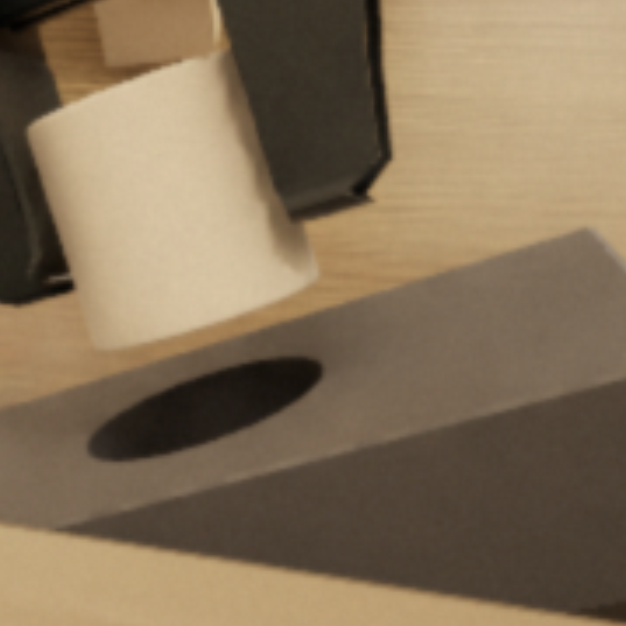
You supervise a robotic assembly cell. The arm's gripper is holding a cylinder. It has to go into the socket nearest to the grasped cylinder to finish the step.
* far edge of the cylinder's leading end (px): (199, 302)

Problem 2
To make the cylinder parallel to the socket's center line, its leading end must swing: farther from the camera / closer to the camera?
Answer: farther

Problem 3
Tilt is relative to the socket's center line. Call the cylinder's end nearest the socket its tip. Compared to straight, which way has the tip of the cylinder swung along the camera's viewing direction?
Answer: Toward the camera
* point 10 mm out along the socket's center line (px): (176, 338)
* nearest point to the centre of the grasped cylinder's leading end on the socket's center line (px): (172, 327)
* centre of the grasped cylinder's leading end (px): (205, 313)
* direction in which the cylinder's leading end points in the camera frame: [0.32, 0.93, 0.15]

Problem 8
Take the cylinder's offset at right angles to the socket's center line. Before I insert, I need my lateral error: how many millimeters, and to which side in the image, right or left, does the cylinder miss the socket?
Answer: 4.6 mm, right

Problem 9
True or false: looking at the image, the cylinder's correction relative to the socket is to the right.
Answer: False
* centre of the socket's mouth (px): (201, 406)
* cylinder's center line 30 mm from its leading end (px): (135, 90)
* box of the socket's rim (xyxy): [86, 357, 323, 461]
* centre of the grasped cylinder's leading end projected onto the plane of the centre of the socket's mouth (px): (234, 393)
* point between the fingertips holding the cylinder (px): (192, 271)
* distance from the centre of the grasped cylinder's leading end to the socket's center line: 4.7 mm
